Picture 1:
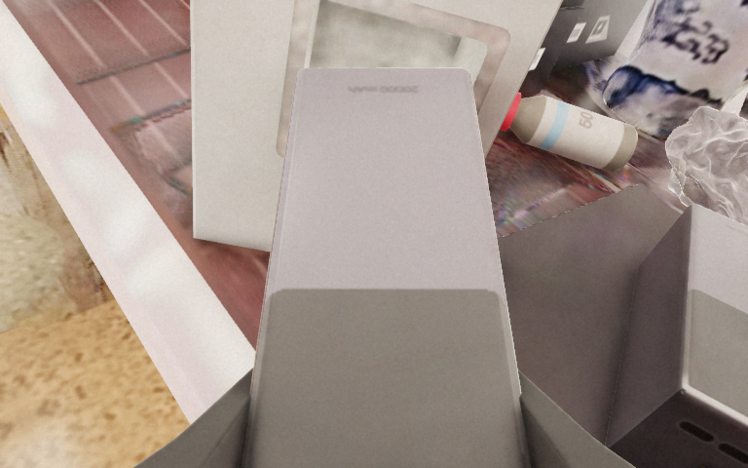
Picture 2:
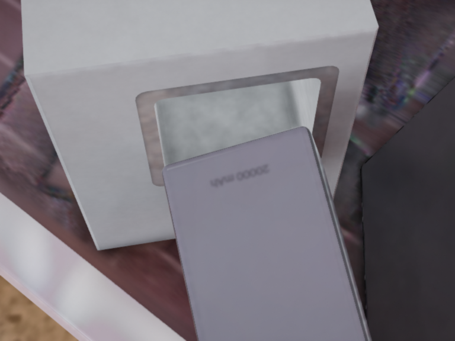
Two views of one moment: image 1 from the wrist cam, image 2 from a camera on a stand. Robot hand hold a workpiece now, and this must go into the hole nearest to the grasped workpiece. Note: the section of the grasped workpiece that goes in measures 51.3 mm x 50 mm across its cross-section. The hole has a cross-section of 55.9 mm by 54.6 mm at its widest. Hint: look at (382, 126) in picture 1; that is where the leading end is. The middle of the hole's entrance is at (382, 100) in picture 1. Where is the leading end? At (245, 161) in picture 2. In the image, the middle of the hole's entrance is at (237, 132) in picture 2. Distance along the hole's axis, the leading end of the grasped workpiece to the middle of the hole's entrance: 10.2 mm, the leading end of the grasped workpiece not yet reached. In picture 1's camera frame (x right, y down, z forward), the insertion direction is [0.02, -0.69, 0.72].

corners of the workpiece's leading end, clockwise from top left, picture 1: (297, 64), (469, 64), (449, 174), (315, 174)
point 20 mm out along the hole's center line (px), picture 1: (382, 131)
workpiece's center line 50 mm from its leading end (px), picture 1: (383, 254)
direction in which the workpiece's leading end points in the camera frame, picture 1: [0.01, -0.83, 0.55]
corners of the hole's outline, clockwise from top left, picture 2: (153, 100), (321, 76), (307, 158), (166, 179)
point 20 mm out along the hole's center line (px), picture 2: (247, 180)
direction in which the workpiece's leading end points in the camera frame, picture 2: [-0.22, -0.94, 0.27]
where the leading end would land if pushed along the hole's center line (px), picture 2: (240, 137)
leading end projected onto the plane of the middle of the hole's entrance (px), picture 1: (382, 110)
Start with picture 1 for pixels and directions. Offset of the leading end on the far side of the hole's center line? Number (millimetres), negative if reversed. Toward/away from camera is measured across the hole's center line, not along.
4.1
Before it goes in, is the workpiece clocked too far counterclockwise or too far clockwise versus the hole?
counterclockwise
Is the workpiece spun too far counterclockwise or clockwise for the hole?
Counterclockwise
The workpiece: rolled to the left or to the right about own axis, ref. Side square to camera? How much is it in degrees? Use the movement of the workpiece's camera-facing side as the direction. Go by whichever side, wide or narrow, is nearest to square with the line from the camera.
right, 1°
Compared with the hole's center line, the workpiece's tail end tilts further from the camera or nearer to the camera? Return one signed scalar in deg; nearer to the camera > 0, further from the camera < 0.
-13
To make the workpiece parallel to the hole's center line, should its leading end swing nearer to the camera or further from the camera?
further
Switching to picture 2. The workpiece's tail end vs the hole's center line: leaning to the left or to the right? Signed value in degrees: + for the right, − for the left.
2
